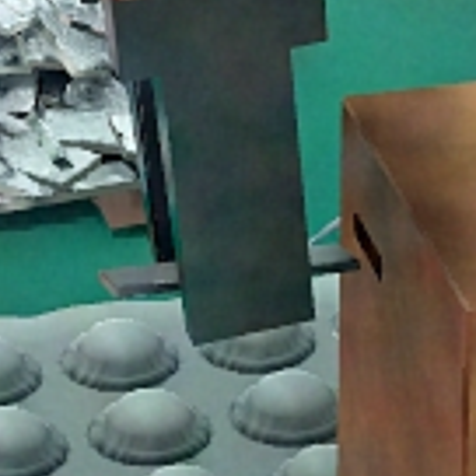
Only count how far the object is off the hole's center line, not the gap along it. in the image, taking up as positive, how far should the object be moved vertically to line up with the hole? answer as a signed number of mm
+1 mm
